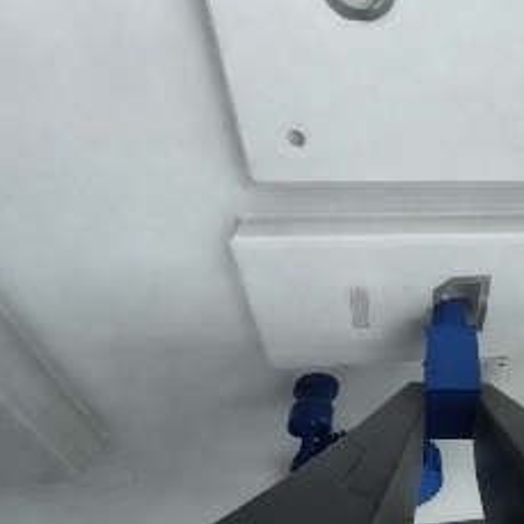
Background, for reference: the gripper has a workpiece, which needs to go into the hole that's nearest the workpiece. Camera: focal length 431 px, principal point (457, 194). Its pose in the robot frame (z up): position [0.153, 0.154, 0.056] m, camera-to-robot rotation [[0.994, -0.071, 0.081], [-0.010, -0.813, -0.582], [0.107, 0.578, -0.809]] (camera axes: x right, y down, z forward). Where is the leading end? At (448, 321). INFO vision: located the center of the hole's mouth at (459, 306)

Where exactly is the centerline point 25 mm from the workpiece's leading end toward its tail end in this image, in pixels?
(450, 408)
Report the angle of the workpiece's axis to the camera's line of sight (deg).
50°
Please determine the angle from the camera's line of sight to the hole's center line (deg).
50°
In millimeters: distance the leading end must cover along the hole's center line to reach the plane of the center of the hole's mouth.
1.5 mm
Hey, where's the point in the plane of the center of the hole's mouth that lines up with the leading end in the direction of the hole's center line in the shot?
(447, 316)
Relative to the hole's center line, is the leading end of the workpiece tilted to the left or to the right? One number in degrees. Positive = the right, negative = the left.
4
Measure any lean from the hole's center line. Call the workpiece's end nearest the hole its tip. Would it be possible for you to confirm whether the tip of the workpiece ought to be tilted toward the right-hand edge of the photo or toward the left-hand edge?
It ought to be tilted toward the left-hand edge.
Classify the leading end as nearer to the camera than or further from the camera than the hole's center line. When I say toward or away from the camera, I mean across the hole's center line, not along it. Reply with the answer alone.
further
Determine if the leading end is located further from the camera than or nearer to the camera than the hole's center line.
further
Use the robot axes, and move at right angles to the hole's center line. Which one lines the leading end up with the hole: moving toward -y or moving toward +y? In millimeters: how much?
+y, 3.7 mm
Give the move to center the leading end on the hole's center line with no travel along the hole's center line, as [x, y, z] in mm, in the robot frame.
[3.5, 3.7, 0.0]
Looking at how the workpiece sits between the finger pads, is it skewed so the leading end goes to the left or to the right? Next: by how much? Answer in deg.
left, 1°
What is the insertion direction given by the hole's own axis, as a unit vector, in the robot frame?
[0.00, 0.00, -1.00]
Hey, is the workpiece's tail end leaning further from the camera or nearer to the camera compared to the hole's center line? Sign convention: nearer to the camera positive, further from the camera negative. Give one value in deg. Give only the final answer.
2
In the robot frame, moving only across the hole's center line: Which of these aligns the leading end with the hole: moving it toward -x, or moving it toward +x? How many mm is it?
+x, 3.5 mm
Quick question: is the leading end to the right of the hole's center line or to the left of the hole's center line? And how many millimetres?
left, 3.8 mm
